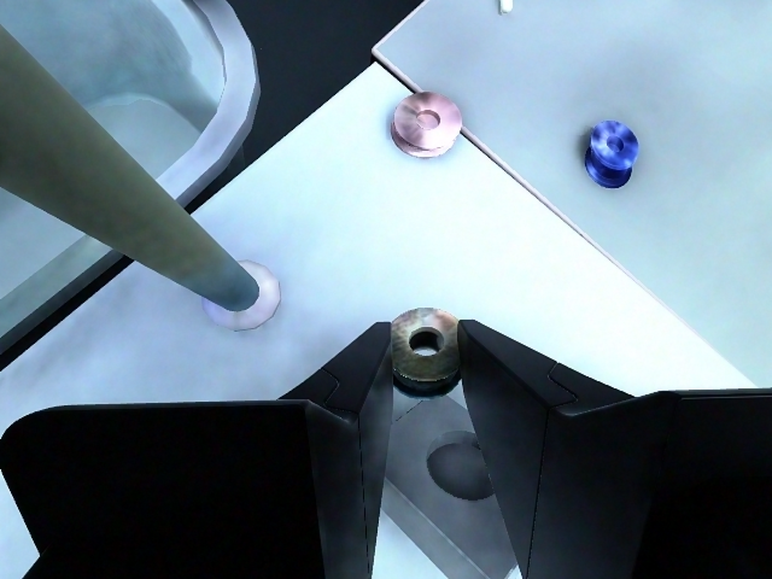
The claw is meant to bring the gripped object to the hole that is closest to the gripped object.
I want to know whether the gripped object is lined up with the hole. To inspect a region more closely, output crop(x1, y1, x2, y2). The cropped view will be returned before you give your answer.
crop(300, 310, 550, 560)
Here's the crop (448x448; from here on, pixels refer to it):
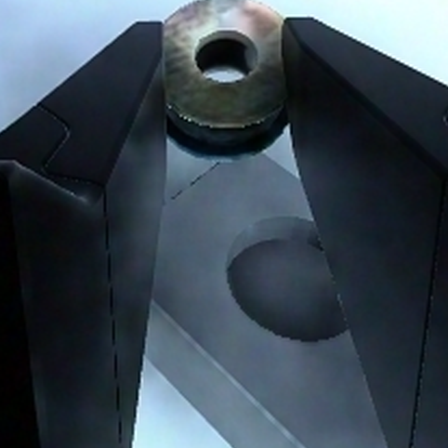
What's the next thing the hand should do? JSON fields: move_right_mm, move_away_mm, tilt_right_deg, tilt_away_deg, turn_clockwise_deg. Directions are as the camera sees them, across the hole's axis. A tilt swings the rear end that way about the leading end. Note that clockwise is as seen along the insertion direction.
{"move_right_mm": 16.9, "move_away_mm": -4.4, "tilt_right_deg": 3, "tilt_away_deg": 18, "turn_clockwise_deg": 0}
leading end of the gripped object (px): (221, 96)
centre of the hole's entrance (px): (296, 274)
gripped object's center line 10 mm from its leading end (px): (220, 62)
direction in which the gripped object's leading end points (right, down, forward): [0.09, 0.64, 0.77]
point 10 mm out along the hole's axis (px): (304, 237)
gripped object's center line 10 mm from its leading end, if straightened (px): (227, 47)
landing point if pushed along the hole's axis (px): (205, 230)
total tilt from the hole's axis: 18 degrees
